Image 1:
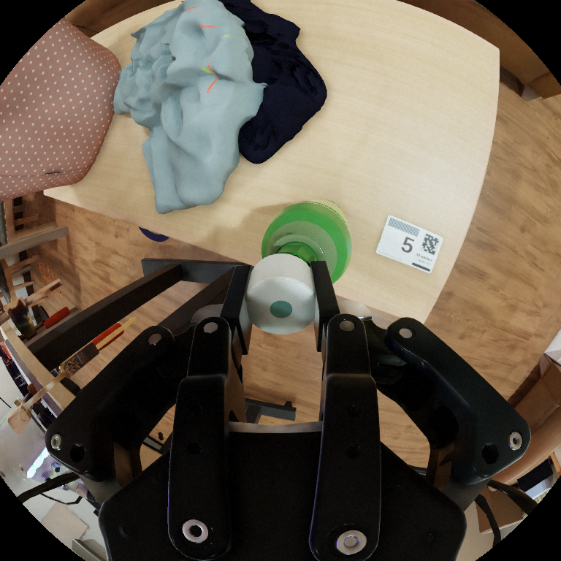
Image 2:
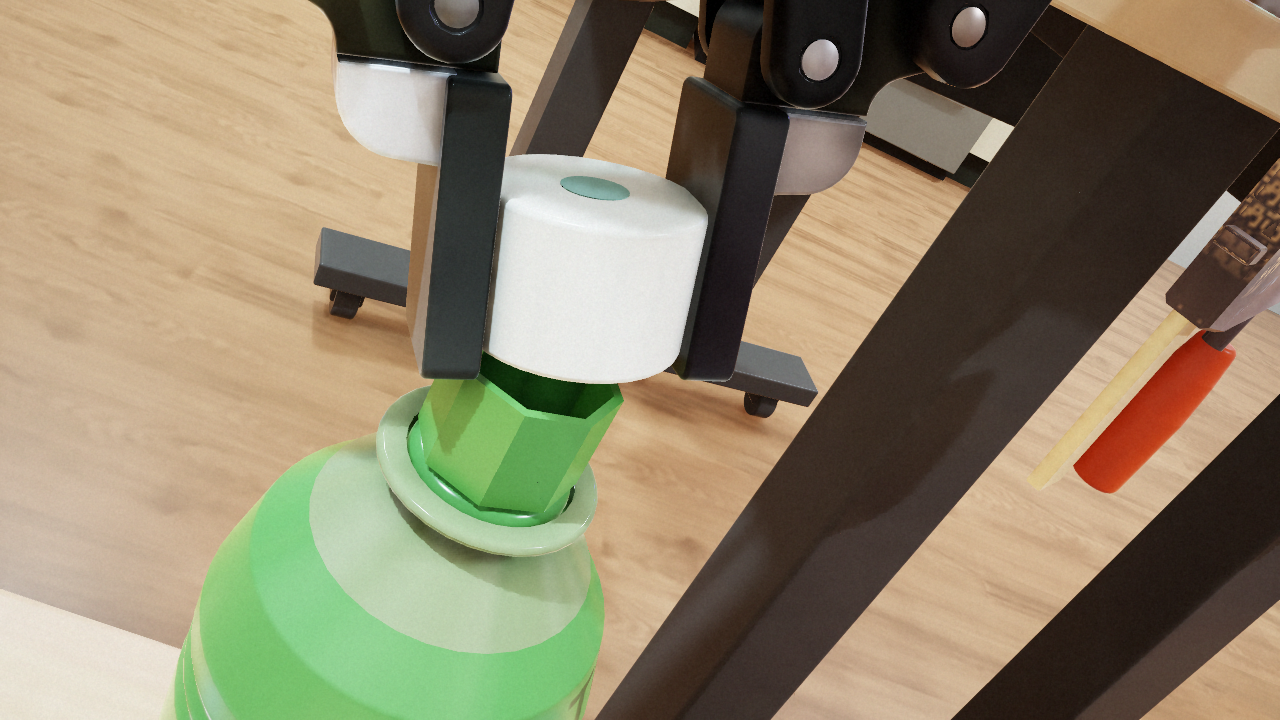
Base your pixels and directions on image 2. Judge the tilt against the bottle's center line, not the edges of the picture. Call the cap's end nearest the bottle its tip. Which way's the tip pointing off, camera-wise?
Toward the camera.
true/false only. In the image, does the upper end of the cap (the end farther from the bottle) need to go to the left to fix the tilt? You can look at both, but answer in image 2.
false
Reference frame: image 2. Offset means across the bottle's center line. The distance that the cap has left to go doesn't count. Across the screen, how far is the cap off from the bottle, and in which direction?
2 mm to the right
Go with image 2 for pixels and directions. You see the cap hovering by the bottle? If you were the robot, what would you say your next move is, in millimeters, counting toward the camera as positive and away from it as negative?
+2 mm
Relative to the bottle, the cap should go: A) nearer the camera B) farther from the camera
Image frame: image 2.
A
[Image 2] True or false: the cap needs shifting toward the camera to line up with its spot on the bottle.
True
